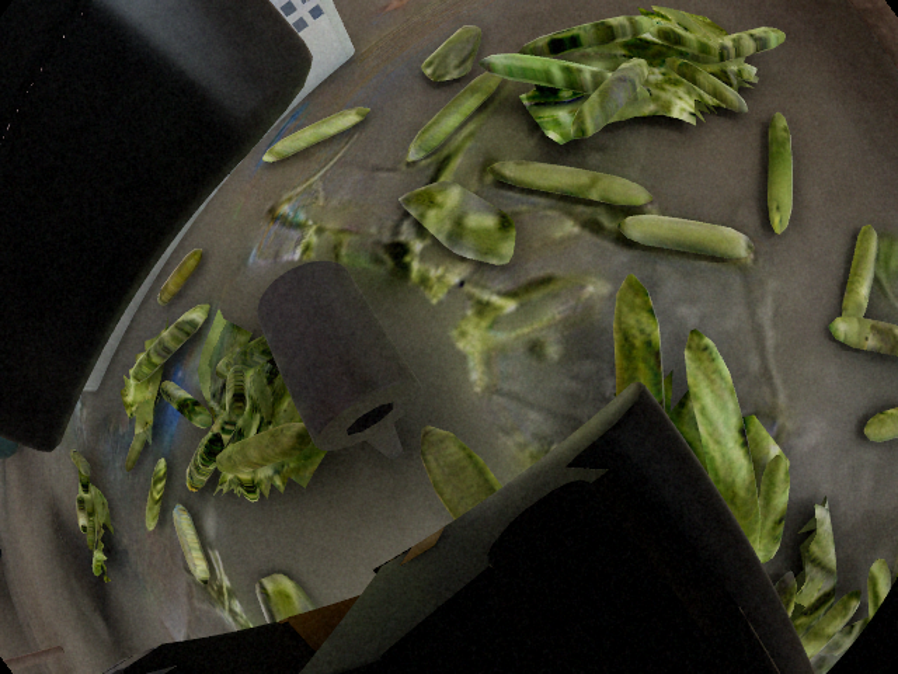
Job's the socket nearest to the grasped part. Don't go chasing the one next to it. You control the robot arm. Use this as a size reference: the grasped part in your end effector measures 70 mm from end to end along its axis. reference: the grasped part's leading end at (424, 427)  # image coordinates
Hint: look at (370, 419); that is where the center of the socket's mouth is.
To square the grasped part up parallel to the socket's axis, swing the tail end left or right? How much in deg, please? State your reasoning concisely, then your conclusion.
Leading end at (424, 427)
20 mm back along its center line: (473, 497)
If it were straight, that would be at (471, 498)
The difference has a component of 1.9 px right
At about 4.36 px/mm, that's 1.9 / 4.36 = 0.4 mm
Its tail end leans asin(0.4 / 20) = 1° that way, so its leading end points left
Final answer: Left, 1 degree

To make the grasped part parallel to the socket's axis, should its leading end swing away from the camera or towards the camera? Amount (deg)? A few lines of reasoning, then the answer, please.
If it were straight, the grasped part would be seen about 78° from end-on
It's seen about 79° from end-on
Its tail end leans 79 - 78 = 1° away from the camera, so its leading end points towards the camera
Final answer: Away, 1 degree

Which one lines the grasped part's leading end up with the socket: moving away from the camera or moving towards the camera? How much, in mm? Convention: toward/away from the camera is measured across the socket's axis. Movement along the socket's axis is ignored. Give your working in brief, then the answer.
Leading end at (424, 427), socket at (370, 419)
Gap along the axis ≈ 9.6 mm
Pushed straight in, it lands at (403, 395)
Its miss has a component of 3.1 px towards the camera
Scale that way ≈ 1.22 px/mm
Offset = 3.1 / 1.22 = 2.5 mm
Final answer: Away, 2.5 mm
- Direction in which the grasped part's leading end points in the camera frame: [-0.57, -0.75, 0.34]
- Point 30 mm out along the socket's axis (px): (435, 523)
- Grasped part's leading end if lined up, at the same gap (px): (389, 451)
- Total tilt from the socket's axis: 2 degrees
